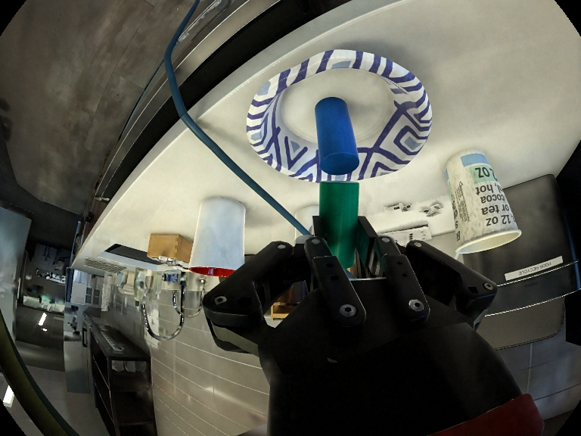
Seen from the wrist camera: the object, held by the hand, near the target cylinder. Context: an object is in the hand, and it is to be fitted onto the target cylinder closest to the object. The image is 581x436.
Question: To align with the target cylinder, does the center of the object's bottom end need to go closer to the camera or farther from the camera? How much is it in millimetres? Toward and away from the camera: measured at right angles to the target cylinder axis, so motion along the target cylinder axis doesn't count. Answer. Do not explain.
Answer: Closer, 1.7 mm
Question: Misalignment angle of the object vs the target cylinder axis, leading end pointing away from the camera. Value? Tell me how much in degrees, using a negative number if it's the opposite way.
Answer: -33
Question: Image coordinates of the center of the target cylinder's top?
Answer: x=339, y=165
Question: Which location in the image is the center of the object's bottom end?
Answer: x=339, y=181
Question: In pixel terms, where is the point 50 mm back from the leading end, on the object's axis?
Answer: x=336, y=249
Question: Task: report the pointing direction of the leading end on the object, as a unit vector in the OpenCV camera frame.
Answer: [0.00, -0.98, -0.21]
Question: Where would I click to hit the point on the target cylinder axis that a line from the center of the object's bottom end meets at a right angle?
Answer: x=341, y=180
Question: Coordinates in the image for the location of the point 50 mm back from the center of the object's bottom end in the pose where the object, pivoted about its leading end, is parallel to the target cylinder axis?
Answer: x=345, y=251
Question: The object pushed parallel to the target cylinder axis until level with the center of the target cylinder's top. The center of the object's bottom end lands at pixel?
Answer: x=337, y=166
